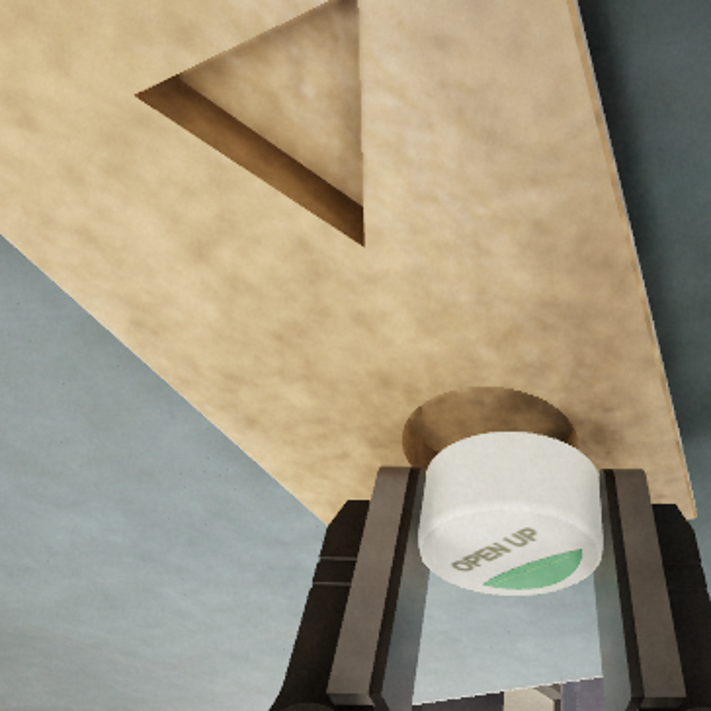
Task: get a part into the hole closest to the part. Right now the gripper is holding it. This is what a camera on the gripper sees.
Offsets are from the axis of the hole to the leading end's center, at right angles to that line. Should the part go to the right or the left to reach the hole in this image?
The left
